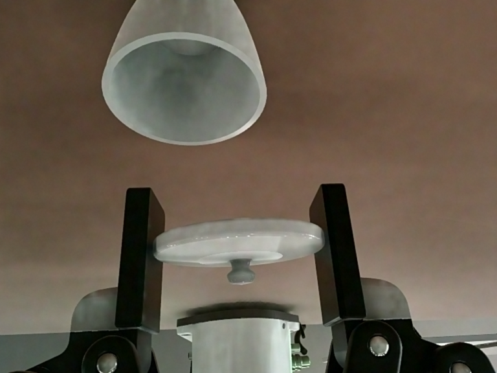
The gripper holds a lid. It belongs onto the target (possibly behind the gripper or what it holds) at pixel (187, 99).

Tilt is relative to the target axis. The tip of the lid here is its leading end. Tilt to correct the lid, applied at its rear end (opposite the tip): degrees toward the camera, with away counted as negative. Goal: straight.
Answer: 8°
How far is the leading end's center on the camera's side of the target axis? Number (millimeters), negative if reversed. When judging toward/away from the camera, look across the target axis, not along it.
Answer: -30
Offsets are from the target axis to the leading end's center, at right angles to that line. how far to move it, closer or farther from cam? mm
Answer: closer, 30 mm
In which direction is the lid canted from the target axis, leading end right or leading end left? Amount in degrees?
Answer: left, 1 degree
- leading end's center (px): (239, 239)
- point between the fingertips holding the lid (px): (237, 194)
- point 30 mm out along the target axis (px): (184, 199)
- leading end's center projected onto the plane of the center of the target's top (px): (235, 159)
